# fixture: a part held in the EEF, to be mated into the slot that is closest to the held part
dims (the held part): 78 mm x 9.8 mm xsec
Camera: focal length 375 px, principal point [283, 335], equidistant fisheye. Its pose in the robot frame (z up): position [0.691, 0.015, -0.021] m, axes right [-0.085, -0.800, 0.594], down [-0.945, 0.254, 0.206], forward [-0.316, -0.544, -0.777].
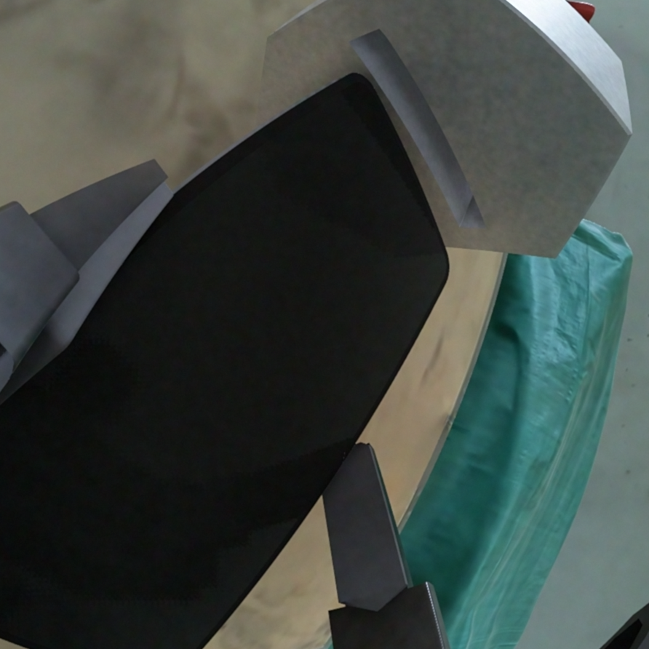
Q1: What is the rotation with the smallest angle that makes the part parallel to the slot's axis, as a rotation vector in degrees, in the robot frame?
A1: [-4, -4, 13]
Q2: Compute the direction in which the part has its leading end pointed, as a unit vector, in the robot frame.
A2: [0.52, -0.85, -0.10]
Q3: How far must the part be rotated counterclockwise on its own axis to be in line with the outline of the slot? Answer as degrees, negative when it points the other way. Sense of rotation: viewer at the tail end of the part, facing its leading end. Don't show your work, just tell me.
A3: -1
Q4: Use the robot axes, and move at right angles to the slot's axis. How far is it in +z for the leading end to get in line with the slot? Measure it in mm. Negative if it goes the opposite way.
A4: 10.2
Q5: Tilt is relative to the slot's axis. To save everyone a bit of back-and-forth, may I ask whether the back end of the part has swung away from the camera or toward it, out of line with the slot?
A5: Toward
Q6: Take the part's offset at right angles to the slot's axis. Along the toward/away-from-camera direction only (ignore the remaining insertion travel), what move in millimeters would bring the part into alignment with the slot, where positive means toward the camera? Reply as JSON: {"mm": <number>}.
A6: {"mm": 12.2}
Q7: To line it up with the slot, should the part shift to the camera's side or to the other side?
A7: the camera's side
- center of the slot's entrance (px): [431, 142]
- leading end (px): [405, 178]
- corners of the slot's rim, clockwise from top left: [348, 41], [380, 28], [486, 228], [459, 227]
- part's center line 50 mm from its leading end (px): [328, 275]
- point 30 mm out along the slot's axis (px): [396, 206]
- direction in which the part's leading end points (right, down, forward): [0.57, -0.73, 0.38]
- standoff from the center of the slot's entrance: 9.0 mm
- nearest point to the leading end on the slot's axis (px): [422, 159]
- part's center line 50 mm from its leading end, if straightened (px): [334, 301]
